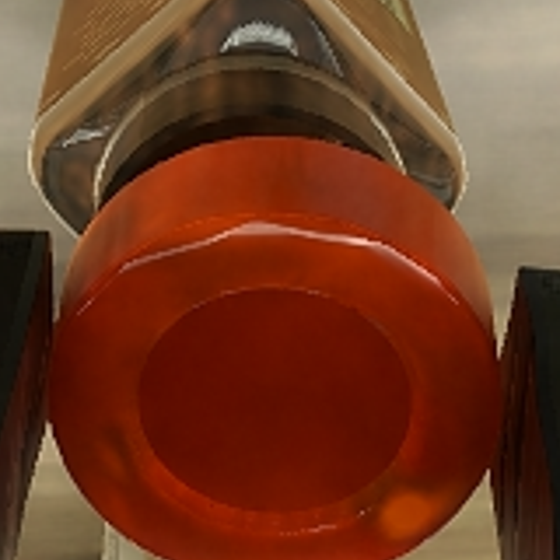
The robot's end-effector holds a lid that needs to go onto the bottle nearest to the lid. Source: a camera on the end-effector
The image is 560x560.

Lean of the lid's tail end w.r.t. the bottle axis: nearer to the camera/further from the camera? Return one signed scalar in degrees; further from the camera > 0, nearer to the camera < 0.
+3

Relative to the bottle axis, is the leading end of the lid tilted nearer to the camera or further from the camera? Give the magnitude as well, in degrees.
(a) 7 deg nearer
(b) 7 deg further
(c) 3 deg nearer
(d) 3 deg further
c

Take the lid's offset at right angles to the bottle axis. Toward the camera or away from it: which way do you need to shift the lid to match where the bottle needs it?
Away

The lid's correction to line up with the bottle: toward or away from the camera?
Away

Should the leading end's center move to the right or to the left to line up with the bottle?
left

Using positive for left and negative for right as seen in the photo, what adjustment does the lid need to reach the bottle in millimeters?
+1.7 mm

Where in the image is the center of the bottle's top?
(255, 257)

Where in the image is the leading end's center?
(276, 329)

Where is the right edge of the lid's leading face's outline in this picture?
(495, 319)

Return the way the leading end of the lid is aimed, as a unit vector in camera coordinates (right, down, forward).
[0.01, -0.48, 0.87]

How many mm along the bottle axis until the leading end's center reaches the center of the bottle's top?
19.6 mm

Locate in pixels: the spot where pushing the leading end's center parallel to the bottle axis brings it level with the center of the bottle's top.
(269, 244)
